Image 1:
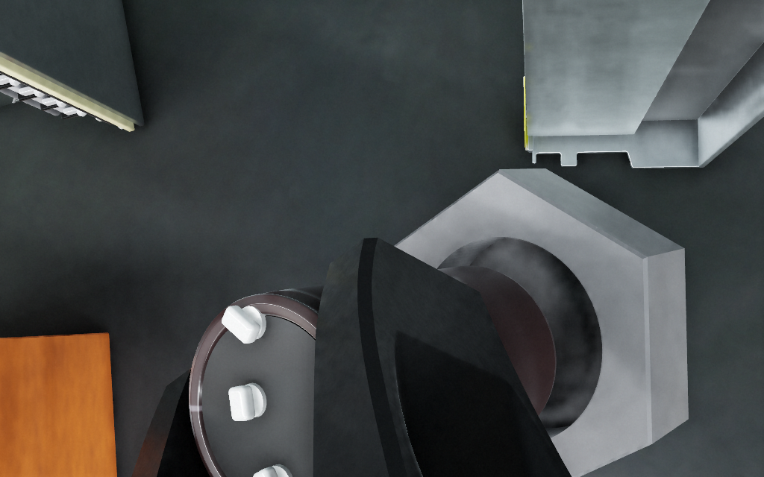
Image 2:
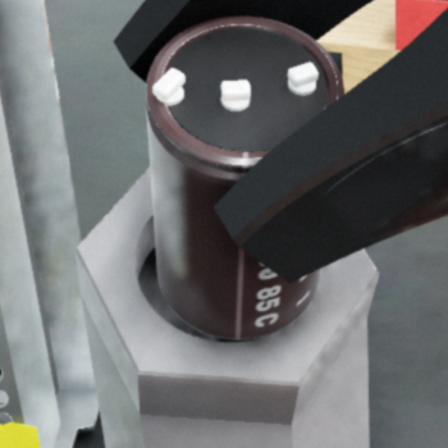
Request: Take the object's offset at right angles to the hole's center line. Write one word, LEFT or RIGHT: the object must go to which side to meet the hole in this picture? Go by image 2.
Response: LEFT
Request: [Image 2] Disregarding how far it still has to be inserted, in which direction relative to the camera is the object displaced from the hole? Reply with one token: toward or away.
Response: toward
